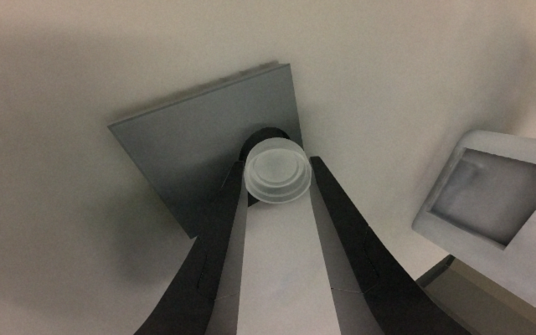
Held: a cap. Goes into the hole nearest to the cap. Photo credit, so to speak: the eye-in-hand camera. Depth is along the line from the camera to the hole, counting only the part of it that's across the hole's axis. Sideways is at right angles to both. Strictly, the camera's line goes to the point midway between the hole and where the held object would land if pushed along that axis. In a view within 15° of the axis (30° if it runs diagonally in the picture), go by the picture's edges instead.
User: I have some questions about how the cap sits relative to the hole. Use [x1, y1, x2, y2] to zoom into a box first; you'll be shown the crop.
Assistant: [190, 90, 320, 220]
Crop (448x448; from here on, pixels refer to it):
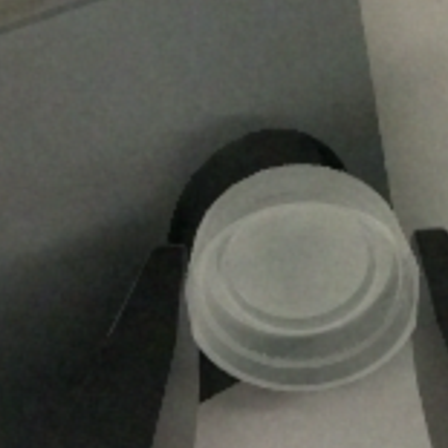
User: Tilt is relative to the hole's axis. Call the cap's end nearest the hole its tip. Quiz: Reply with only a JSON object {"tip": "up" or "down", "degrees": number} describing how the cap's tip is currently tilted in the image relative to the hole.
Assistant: {"tip": "up", "degrees": 24}
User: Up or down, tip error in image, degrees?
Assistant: Up 24°
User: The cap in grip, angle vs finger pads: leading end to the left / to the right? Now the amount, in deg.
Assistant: 0°
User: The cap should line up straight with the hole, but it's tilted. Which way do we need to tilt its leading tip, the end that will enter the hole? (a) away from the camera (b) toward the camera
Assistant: b
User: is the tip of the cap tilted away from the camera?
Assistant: yes
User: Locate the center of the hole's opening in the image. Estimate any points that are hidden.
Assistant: [267, 232]
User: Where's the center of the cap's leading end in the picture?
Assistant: [297, 256]
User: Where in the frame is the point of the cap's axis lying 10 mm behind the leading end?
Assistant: [301, 299]
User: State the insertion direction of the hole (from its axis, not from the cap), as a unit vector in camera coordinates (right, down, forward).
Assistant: [-0.46, -0.39, 0.80]
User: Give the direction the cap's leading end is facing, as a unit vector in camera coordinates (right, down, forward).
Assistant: [-0.02, -0.56, 0.83]
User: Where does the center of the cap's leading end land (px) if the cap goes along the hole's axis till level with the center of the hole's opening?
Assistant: [264, 231]
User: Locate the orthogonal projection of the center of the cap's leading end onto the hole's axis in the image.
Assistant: [301, 257]
